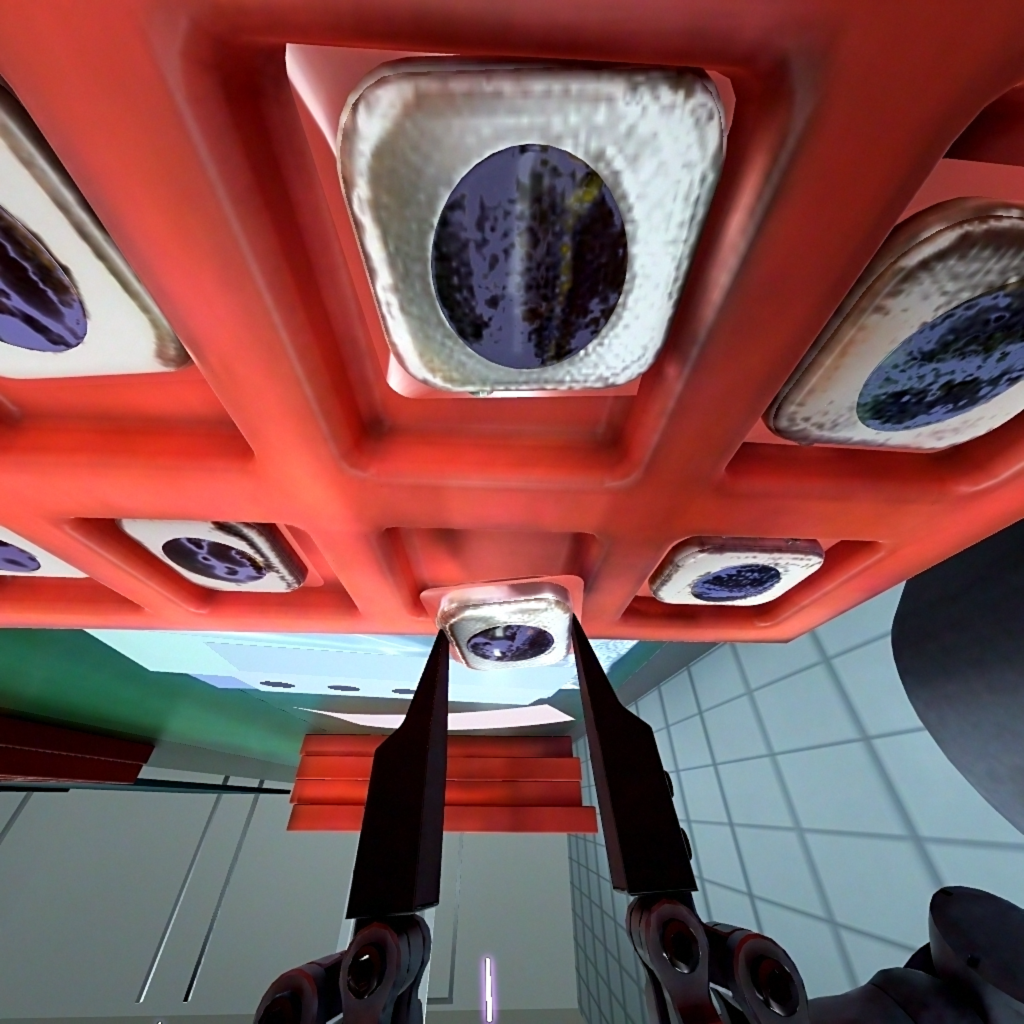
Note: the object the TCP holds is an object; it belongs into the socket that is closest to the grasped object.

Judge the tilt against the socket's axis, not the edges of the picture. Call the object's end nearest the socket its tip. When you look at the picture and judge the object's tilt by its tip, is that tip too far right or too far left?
The tip is too far left.

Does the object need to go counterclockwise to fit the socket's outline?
No

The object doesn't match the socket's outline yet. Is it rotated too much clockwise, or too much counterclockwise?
It's rotated too much counterclockwise.

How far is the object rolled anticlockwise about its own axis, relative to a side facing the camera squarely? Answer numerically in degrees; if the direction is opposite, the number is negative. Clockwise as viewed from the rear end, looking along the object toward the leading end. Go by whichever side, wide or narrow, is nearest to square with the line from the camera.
5

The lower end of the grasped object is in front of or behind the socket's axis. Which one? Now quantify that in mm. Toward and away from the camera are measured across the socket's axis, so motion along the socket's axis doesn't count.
8.6 mm behind

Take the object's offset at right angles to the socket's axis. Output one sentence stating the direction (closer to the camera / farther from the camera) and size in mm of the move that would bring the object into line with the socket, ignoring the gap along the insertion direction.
Move it 8.6 mm closer to the camera.

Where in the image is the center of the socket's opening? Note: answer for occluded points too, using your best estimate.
(491, 585)

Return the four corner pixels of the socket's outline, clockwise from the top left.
(372, 526), (608, 534), (568, 624), (410, 620)

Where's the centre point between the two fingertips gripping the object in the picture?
(508, 620)

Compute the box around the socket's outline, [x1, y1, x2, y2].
[372, 526, 608, 624]

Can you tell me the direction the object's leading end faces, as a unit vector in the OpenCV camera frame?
[-0.05, -0.73, 0.68]

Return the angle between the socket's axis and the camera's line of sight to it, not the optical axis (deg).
63

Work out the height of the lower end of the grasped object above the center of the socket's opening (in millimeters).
5.6

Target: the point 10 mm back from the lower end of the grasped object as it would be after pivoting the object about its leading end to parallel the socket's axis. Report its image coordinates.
(508, 645)

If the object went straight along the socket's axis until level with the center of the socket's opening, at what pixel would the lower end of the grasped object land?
(509, 598)

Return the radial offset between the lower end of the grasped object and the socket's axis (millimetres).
10.5
